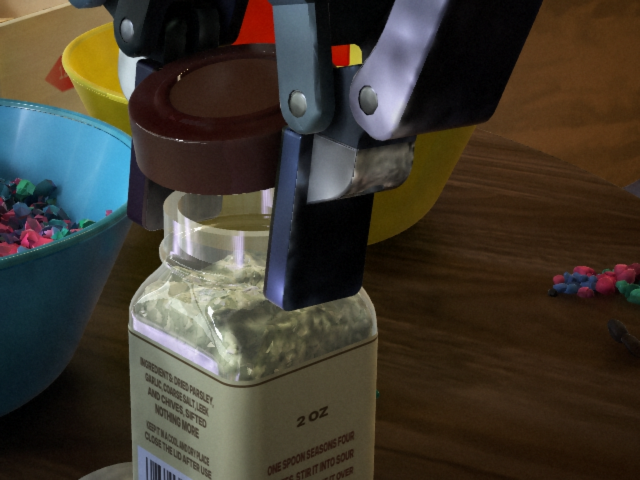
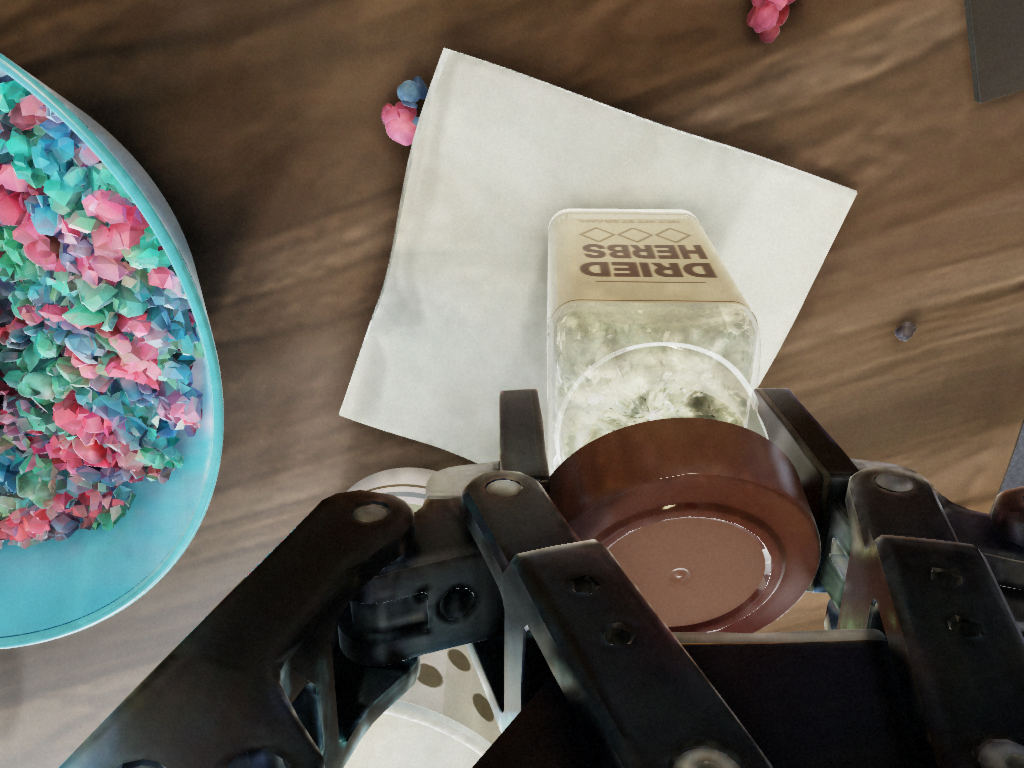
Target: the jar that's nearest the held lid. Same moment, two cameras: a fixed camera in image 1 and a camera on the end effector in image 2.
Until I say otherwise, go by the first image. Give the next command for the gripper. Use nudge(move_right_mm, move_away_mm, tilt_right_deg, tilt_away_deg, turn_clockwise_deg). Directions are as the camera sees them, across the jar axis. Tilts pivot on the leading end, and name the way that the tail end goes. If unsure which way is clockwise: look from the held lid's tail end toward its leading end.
nudge(2.1, -0.1, 8, 10, 0)
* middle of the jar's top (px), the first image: (252, 204)
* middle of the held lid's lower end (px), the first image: (242, 141)
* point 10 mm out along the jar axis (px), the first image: (252, 159)
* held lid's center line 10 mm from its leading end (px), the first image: (235, 98)
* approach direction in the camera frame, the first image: [-0.01, 0.93, 0.36]
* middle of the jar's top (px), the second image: (665, 465)
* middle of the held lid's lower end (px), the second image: (666, 516)
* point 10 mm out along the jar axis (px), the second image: (672, 495)
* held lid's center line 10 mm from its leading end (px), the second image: (676, 563)
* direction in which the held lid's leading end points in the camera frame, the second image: [-0.02, -0.63, 0.78]
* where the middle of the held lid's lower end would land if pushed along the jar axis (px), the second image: (656, 472)
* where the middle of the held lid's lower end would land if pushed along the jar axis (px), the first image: (242, 204)

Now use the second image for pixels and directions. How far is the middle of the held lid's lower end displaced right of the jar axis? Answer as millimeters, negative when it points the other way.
-2

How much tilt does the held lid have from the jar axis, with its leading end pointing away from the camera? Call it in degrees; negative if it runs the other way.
-13

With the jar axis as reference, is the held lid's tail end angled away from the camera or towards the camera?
away
